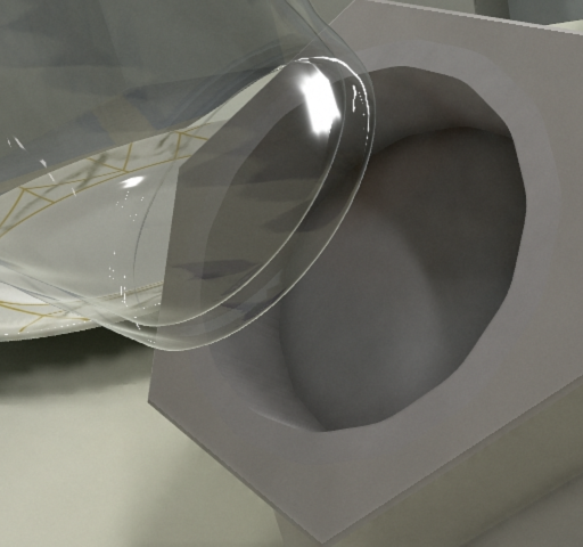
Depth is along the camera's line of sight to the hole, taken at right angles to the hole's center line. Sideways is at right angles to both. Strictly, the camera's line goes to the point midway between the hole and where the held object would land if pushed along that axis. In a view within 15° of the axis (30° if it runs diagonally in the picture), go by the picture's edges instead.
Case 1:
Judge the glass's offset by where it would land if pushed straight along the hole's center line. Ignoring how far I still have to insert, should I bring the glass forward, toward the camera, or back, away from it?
I should bring it forward.

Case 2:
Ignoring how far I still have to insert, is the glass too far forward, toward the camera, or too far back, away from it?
It's too far back.

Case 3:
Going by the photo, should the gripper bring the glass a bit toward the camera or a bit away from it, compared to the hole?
A bit toward the camera, 8 mm.

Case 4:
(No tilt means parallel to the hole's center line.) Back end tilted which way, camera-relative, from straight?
Away from the camera.

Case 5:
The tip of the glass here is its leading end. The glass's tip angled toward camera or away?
toward

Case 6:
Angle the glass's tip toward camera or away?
away

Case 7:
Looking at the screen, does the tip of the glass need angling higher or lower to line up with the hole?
Higher

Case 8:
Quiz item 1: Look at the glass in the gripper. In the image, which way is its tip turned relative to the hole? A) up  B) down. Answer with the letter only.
B
